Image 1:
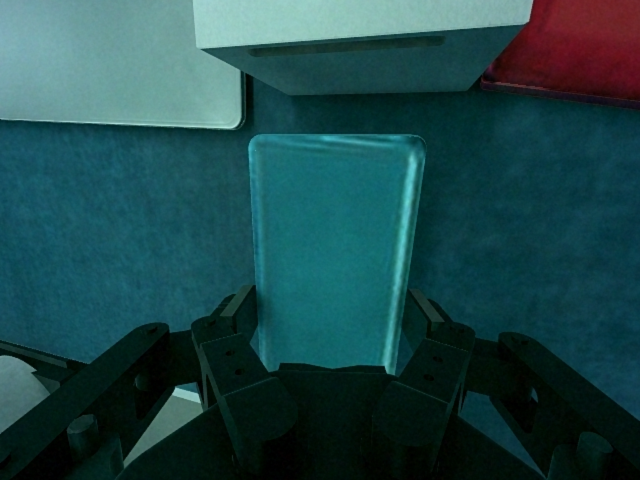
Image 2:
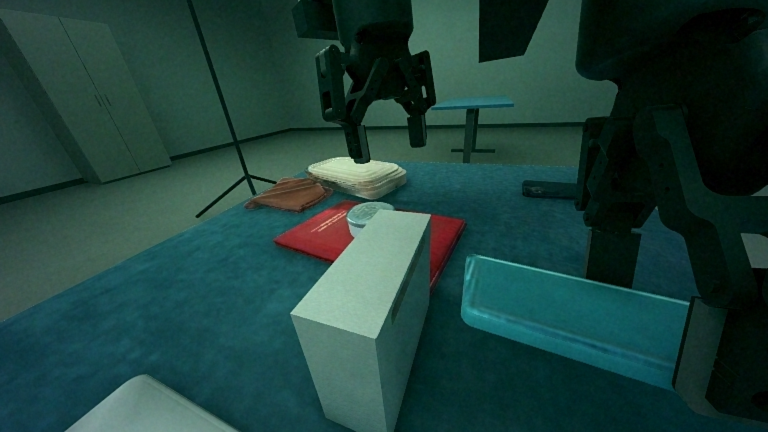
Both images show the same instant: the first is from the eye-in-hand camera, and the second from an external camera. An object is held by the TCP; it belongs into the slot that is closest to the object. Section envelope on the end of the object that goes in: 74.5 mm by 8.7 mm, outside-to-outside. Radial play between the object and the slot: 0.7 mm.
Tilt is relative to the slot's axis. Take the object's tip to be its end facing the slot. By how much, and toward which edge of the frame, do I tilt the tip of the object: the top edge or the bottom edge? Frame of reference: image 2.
3° toward the bottom edge

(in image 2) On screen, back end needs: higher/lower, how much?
Higher, 3°

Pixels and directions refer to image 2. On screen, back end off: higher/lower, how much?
Lower, 3°

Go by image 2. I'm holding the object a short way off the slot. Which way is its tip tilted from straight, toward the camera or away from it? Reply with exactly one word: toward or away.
toward
